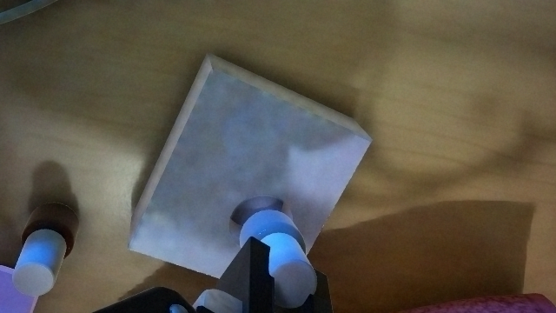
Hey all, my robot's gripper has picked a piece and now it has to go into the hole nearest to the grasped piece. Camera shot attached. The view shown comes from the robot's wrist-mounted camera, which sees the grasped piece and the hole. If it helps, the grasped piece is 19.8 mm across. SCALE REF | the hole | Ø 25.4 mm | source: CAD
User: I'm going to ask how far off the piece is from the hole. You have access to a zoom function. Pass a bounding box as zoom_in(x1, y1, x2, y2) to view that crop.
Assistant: zoom_in(120, 23, 410, 313)
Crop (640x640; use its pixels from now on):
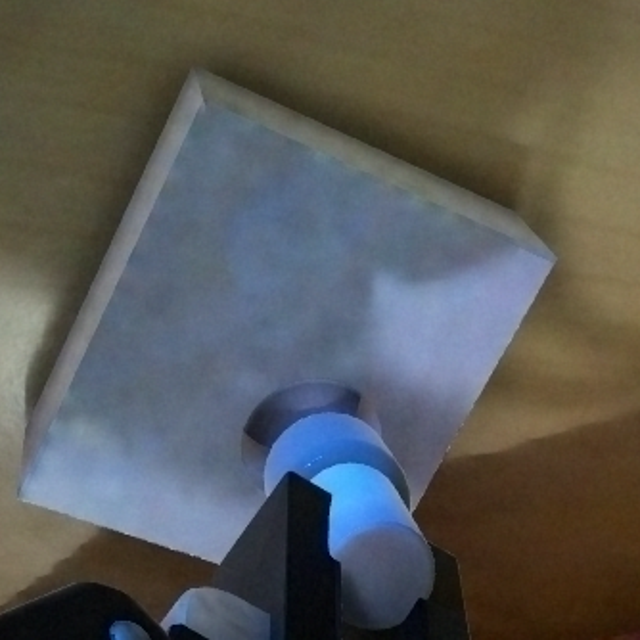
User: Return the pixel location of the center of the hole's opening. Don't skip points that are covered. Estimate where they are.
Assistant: [311, 443]
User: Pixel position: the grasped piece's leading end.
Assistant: [326, 472]
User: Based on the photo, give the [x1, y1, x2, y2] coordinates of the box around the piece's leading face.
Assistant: [262, 409, 389, 533]
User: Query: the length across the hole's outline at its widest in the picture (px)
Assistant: 143
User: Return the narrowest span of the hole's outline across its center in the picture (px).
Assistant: 124
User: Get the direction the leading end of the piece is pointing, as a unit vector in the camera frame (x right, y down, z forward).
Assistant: [-0.18, -0.18, 0.97]
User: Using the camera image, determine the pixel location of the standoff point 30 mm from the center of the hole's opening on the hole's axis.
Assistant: [339, 534]
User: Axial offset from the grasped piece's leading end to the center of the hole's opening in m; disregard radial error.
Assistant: 0.0285 m
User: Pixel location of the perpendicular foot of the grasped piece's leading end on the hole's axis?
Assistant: [338, 529]
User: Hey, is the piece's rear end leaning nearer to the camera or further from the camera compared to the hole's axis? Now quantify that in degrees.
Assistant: 11° nearer
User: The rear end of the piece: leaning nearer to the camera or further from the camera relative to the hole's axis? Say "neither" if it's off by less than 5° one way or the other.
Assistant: Nearer
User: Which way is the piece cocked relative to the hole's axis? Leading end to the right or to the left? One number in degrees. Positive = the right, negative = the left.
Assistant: -3
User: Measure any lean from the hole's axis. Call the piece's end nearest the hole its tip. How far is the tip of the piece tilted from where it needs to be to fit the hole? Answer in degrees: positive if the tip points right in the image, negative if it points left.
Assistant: -3°
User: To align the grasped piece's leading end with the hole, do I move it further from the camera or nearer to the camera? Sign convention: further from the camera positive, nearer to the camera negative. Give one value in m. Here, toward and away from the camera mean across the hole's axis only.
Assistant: 0.0107
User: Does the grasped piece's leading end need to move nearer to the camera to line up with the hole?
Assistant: No
